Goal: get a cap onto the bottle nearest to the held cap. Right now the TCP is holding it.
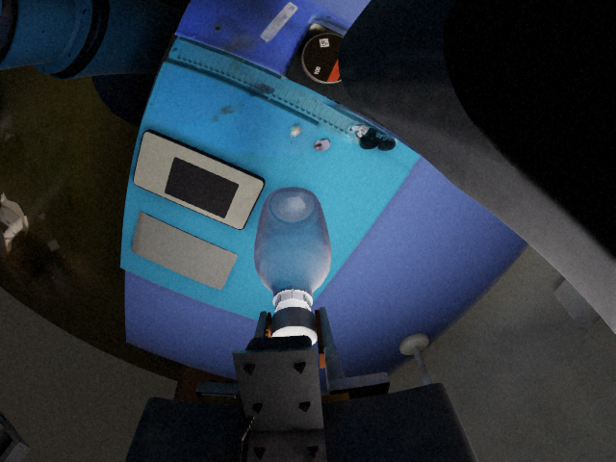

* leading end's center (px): [293, 319]
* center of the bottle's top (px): [292, 310]
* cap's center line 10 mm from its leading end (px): [294, 331]
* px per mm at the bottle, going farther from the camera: 0.9
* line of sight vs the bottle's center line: 49.6°
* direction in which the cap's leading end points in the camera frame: [-0.05, -0.56, 0.82]
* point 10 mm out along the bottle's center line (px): [293, 322]
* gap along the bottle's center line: 5 mm
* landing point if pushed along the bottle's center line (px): [293, 313]
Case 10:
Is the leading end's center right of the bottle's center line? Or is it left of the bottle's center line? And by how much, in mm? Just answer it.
0 mm
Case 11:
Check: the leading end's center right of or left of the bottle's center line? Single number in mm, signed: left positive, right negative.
0
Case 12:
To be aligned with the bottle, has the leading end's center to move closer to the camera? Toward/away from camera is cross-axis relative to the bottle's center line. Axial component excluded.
yes
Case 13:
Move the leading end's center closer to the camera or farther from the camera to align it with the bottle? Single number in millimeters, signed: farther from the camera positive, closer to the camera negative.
-3
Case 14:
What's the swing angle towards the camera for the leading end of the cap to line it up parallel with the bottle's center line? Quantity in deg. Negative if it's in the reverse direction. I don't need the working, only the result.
-1.8
